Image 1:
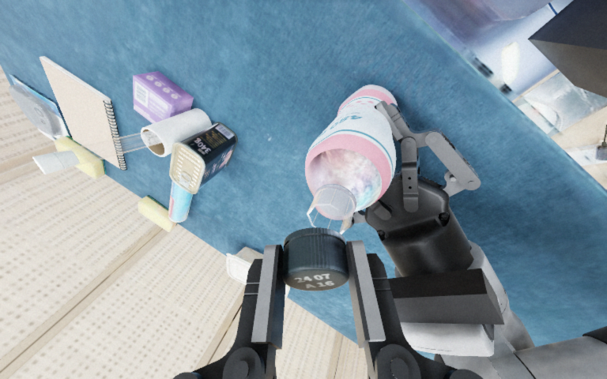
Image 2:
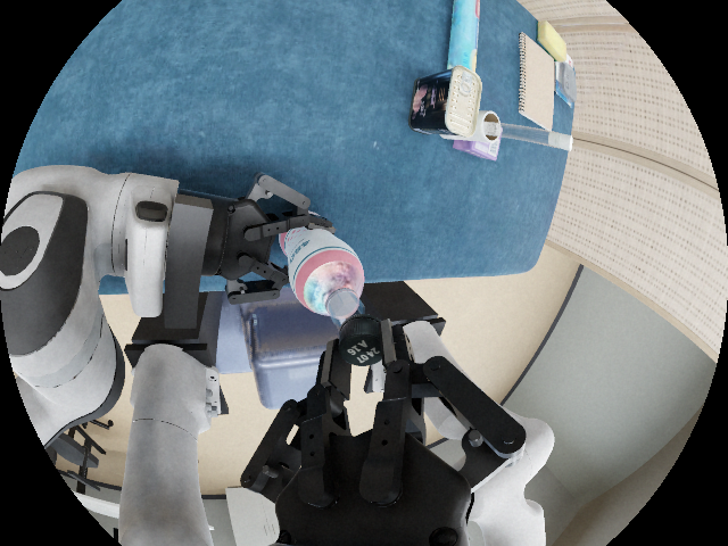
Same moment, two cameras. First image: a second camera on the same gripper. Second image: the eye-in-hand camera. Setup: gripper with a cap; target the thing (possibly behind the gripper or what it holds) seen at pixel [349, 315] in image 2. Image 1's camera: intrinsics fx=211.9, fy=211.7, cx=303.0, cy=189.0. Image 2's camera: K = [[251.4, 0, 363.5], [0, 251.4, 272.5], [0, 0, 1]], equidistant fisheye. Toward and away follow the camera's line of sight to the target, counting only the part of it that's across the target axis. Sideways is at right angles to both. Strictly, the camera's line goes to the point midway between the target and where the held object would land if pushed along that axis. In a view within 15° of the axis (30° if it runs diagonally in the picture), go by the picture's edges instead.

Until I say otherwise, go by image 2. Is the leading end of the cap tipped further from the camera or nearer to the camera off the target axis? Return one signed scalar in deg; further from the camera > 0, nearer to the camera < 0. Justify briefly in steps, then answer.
Leading end at (362, 332)
10 mm back along its center line: (362, 342)
If it were straight, that would be at (368, 341)
The difference has a component of 1.6 px nearer to the camera
At about 1.01 px/mm, that's 1.6 / 1.01 = 1.6 mm
Its rear end leans asin(1.6 / 10) = 9° that way, so its leading end points further from the camera
=> +9

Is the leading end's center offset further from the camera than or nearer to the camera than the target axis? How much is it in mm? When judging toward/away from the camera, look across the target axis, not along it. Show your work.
Image 2: leading end at (362, 332), target at (349, 315)
Image 1: leading end at (314, 243), target at (327, 220)
Let g be the gap along the axis, d the offset away from image 2's camera, and s the offset to the right in image 2
s ≈ 2.0 mm
In image 2 it looks 14.0 mm out along the axis: 0.67 g + 0.74 d - 0.01 s = 14.0
In image 1 it looks 13.6 mm out along the axis: 0.73 g - 0.67 d + 0.11 s = 13.6
Solving: g = 19.5 mm, d = 1.3 mm
=> 1.3 mm further

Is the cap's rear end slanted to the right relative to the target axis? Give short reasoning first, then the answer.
Leading end at (362, 332)
10 mm back along its center line: (362, 342)
If it were straight, that would be at (368, 341)
The difference has a component of 5.3 px to the left
At about 1.56 px/mm, that's 5.3 / 1.56 = 3.4 mm
Its rear end leans asin(3.4 / 10) = 20° that way, so its leading end points to the right
=> no

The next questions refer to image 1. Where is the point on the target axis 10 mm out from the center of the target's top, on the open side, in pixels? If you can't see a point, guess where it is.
(323, 232)

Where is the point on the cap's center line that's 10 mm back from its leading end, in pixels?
(315, 262)

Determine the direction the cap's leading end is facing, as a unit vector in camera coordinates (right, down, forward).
[0.00, -0.74, 0.67]

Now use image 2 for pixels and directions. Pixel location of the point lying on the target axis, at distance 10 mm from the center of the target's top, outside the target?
(354, 324)

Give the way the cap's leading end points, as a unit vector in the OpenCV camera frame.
[0.00, -0.47, 0.88]

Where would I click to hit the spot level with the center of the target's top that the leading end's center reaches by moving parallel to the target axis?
(352, 315)

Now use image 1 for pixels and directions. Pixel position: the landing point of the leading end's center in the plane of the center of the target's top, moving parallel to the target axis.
(324, 217)

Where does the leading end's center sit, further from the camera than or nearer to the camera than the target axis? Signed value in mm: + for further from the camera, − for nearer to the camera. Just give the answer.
-0.9
